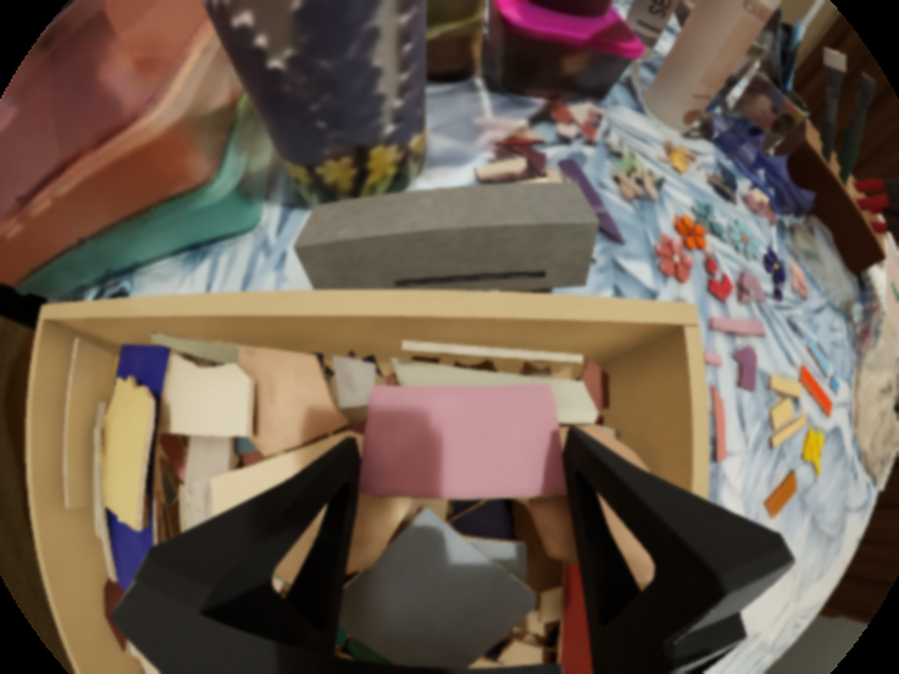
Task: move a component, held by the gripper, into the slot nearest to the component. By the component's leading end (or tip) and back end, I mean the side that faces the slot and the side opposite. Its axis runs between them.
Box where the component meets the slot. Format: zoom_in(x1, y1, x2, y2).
zoom_in(190, 240, 580, 630)
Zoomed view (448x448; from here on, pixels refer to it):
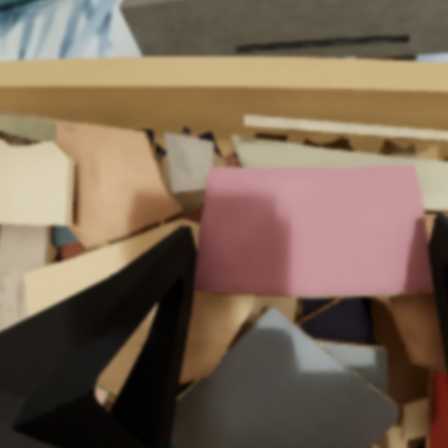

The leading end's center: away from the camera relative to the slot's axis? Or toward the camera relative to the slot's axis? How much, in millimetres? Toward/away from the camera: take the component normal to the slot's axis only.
Away, 7.3 mm

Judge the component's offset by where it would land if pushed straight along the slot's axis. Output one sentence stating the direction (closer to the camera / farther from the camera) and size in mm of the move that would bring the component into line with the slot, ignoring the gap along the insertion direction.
Move it 7.3 mm closer to the camera.

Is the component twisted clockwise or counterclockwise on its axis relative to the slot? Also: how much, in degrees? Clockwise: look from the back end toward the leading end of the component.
Clockwise, 4 deg

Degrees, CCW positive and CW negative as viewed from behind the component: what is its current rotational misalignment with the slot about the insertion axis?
-4°

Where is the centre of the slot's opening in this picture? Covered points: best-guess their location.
[321, 43]

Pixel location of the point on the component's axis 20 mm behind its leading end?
[312, 225]

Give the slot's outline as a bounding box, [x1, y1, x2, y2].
[233, 35, 409, 53]

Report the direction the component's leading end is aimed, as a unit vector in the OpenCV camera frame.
[0.01, -0.79, 0.61]

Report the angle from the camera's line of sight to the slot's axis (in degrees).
42 deg

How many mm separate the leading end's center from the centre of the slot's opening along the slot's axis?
52.7 mm

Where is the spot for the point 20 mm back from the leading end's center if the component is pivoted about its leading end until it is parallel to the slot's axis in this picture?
[312, 224]

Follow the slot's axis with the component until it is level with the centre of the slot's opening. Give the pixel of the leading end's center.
[310, 56]
